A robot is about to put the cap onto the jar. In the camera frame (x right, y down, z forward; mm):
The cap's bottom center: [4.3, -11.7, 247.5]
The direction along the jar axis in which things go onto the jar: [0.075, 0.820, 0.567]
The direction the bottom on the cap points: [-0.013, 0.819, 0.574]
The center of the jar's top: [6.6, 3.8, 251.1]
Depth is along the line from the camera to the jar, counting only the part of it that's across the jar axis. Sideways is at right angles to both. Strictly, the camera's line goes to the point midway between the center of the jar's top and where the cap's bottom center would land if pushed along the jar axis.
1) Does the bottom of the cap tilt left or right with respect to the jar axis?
left
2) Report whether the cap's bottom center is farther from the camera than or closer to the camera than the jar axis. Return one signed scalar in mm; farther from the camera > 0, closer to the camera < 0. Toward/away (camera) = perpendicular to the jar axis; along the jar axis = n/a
6
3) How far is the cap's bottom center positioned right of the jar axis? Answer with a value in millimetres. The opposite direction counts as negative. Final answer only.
-1
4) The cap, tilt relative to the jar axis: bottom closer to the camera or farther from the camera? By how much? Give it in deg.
0°
